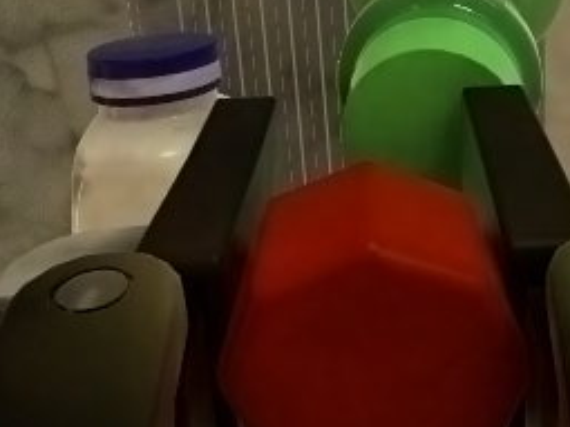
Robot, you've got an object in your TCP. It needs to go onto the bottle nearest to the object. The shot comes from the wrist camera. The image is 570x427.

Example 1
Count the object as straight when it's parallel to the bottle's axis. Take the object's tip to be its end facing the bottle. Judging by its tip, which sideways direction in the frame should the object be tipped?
Right

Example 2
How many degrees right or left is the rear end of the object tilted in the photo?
7° right.

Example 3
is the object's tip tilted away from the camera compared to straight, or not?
yes

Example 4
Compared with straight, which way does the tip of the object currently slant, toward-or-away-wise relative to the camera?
Away from the camera

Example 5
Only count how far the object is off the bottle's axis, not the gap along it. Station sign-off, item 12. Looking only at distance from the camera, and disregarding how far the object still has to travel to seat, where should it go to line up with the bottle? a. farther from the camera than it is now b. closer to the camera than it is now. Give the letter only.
b

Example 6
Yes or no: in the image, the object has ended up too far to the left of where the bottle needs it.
Yes

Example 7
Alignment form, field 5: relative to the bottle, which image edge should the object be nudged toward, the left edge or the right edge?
Right edge
